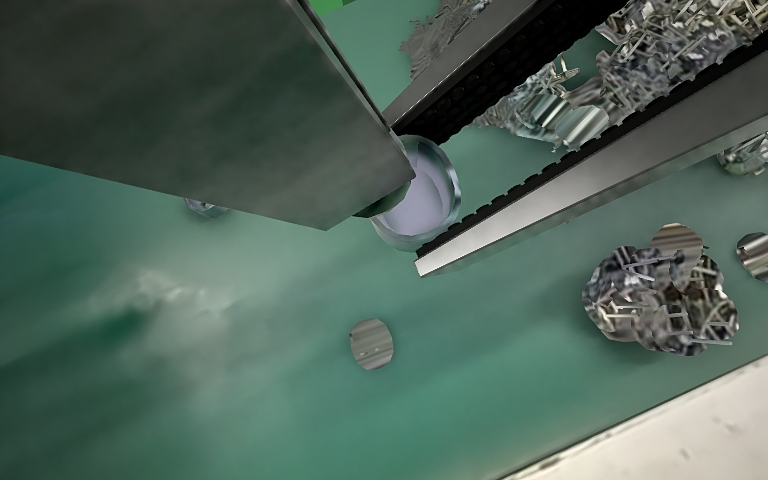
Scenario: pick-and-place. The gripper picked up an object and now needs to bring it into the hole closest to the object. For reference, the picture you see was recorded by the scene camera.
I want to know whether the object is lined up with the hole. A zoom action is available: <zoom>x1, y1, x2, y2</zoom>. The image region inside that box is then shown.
<zoom>280, 70, 530, 320</zoom>
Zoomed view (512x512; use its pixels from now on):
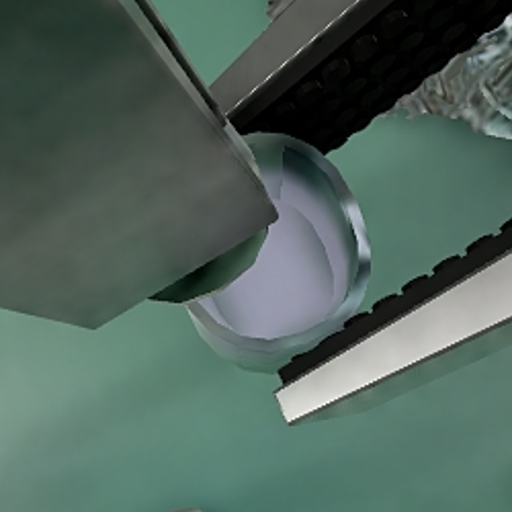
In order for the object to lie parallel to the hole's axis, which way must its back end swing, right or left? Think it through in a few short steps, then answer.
Lower end at (174, 200)
10 mm back along its center line: (140, 168)
If it were straight, that would be at (159, 155)
The difference has a component of 22.0 px left
At about 10.08 px/mm, that's 22.0 / 10.08 = 2.2 mm
Its back end leans asin(2.2 / 10) = 13° that way, so its lower end points right
Final answer: Right
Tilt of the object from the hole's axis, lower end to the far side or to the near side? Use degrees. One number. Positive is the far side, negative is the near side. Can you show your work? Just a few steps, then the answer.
Lower end at (174, 200)
10 mm back along its center line: (140, 168)
If it were straight, that would be at (159, 155)
The difference has a component of 7.4 px to the near side
At about 9.05 px/mm, that's 7.4 / 9.05 = 0.8 mm
Its back end leans asin(0.8 / 10) = 5° that way, so its lower end points to the far side
Final answer: 5
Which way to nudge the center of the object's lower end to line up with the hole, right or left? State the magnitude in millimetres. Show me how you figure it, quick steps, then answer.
Lower end at (174, 200), hole at (264, 237)
Gap along the axis ≈ 5.0 mm
Pushed straight in, it lands at (180, 218)
Its miss has a component of 79.3 px left
Scale that way ≈ 8.58 px/mm
Offset = 79.3 / 8.58 = 9.2 mm
Final answer: 9.2 mm right
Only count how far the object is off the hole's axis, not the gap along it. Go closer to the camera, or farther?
Closer.
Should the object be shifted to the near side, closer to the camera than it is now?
Yes
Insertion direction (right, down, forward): [0.09, 0.26, 0.96]
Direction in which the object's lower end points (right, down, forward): [0.29, 0.13, 0.95]
